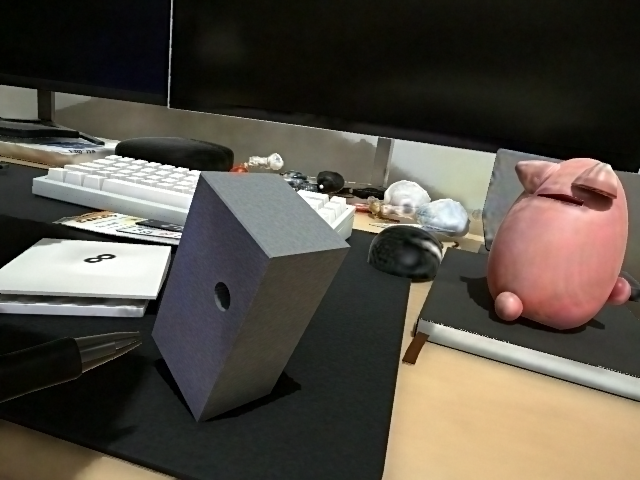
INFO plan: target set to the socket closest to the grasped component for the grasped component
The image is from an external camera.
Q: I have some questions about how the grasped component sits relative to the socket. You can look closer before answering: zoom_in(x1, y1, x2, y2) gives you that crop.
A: zoom_in(10, 180, 260, 430)
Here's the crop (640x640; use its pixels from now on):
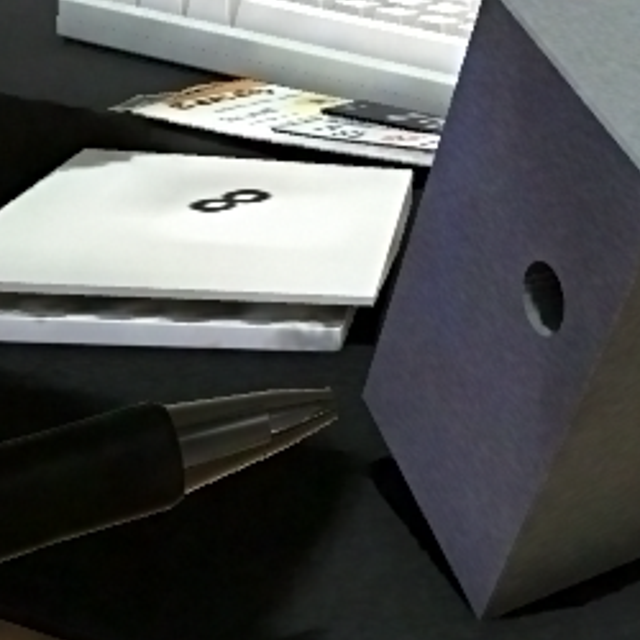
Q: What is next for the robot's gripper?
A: Swing the grasped component's rear end 3° toward the top of the picture and 3° toward the viewer, pivoting on its leading end. Shift the grasped component 7.0 mm toward the top of the picture and 7.3 mm toward the viewer. Then push it straight in.
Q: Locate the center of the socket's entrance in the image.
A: (542, 298)
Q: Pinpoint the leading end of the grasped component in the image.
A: (332, 403)
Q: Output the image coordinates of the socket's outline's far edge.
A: (523, 303)
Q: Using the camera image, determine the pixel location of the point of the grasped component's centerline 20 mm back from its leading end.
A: (137, 460)
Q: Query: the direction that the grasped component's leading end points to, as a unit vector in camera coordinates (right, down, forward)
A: [0.73, -0.14, 0.67]
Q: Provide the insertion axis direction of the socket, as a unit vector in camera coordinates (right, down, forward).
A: [0.71, -0.08, 0.70]
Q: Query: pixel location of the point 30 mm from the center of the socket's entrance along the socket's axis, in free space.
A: (302, 345)
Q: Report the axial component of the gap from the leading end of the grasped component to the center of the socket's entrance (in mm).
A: 25.2 mm
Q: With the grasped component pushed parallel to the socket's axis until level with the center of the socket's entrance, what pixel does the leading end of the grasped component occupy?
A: (524, 358)
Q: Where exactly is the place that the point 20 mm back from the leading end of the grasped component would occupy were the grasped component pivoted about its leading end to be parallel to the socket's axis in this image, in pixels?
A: (137, 449)
